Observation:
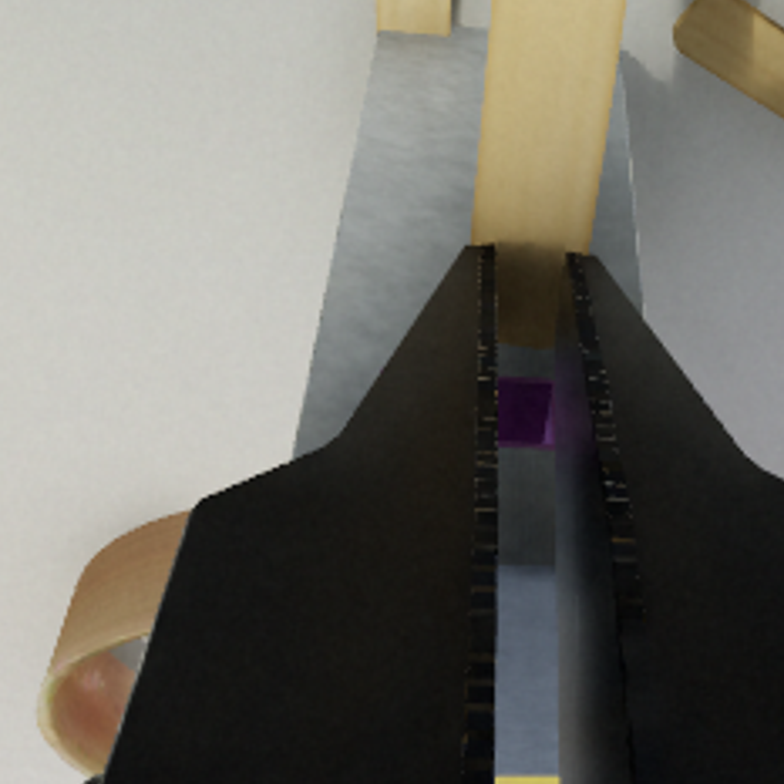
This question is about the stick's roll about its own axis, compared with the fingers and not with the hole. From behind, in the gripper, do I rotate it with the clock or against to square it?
against
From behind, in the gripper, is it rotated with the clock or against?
with
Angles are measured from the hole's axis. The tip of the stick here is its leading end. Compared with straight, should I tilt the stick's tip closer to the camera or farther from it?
Farther from the camera.
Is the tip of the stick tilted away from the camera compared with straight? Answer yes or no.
no
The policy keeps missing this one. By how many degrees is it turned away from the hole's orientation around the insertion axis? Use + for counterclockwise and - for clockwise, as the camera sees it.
-7.2°
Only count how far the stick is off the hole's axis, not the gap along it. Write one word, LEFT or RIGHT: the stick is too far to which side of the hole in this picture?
RIGHT
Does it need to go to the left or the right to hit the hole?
left
